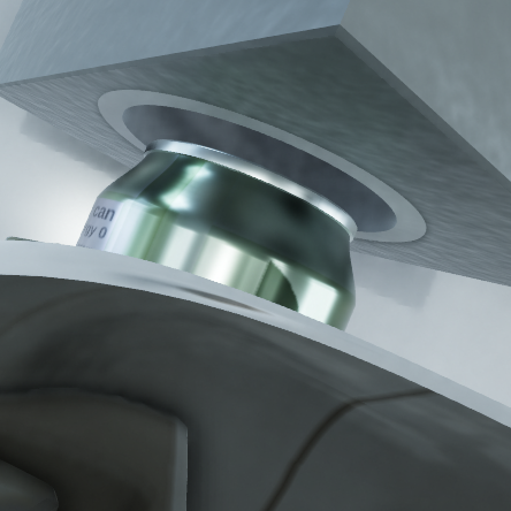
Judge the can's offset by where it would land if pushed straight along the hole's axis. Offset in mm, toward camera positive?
4.4 mm
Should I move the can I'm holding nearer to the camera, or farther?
I should move it farther.
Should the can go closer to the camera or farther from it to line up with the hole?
Farther
